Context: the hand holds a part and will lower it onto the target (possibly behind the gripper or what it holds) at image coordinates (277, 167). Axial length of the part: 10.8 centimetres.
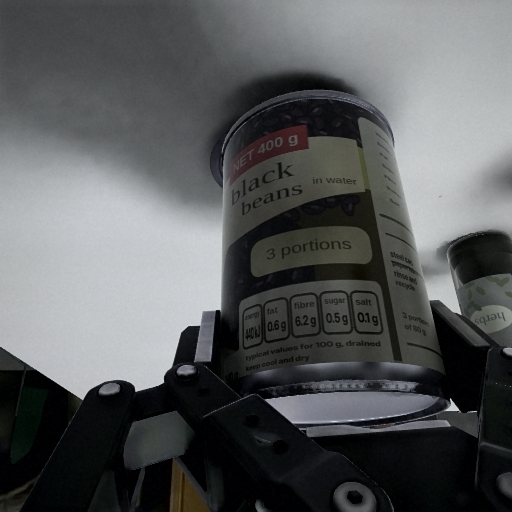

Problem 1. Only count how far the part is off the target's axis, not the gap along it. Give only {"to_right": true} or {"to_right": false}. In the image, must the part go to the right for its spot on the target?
{"to_right": false}
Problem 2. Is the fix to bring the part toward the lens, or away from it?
Away from the lens, 18.6 mm.
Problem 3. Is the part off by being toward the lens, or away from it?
Toward the lens, 18.6 mm.
